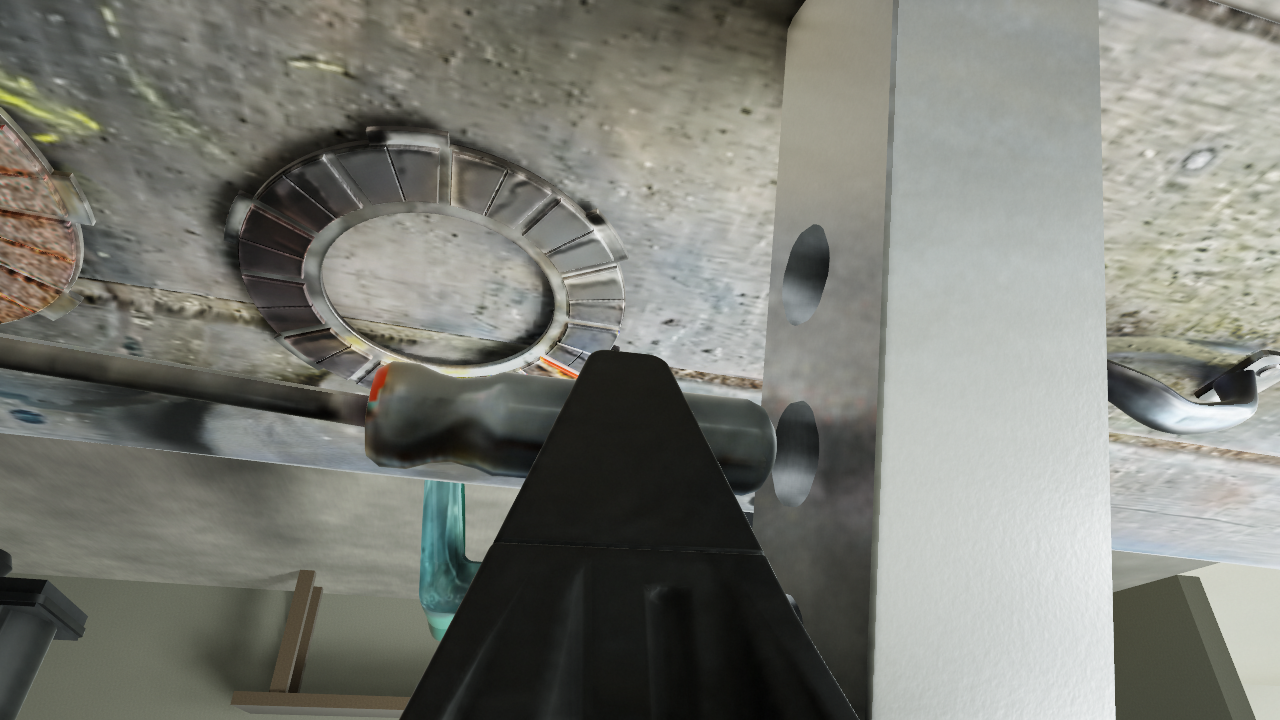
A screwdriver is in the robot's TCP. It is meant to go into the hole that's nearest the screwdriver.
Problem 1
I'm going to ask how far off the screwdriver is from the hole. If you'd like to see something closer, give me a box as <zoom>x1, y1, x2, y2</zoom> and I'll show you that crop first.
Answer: <zoom>440, 120, 950, 630</zoom>
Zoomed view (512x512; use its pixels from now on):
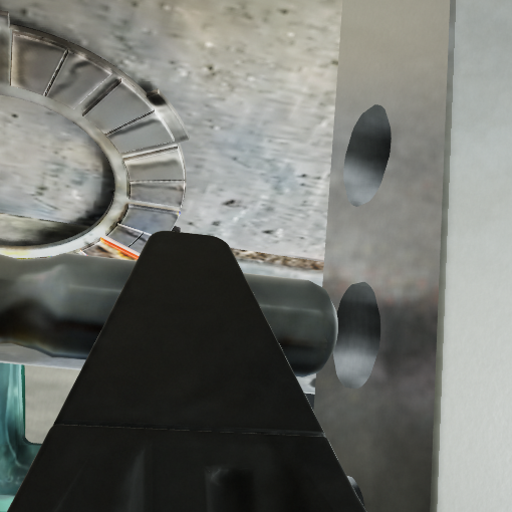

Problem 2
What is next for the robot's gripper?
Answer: Shift the screwdriver 4 mm toward the viewer. Then push it straight in.

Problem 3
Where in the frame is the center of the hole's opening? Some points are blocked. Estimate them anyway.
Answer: (354, 334)

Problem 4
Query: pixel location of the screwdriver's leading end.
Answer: (326, 332)

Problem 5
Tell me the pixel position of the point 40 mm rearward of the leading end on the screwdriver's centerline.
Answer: (60, 299)

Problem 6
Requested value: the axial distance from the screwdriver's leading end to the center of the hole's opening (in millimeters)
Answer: 3 mm

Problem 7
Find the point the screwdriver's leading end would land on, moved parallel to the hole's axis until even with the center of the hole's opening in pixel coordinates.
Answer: (343, 334)
